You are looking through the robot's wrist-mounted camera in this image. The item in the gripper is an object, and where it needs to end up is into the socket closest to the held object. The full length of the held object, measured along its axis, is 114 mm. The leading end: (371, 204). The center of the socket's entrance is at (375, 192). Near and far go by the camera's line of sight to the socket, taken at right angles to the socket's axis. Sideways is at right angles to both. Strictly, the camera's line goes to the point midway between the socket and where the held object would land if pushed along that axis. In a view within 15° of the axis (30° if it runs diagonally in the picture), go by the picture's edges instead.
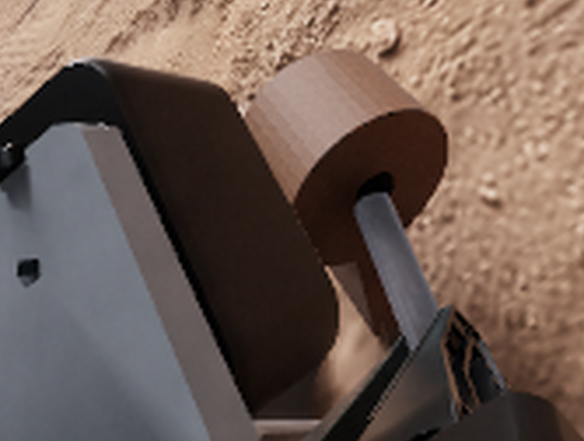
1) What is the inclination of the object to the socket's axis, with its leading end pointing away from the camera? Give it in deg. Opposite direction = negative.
-3

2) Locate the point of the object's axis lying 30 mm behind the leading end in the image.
(409, 293)

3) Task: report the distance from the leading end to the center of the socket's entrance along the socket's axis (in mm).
6.3 mm

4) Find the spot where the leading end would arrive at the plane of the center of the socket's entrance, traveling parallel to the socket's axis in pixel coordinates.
(361, 191)
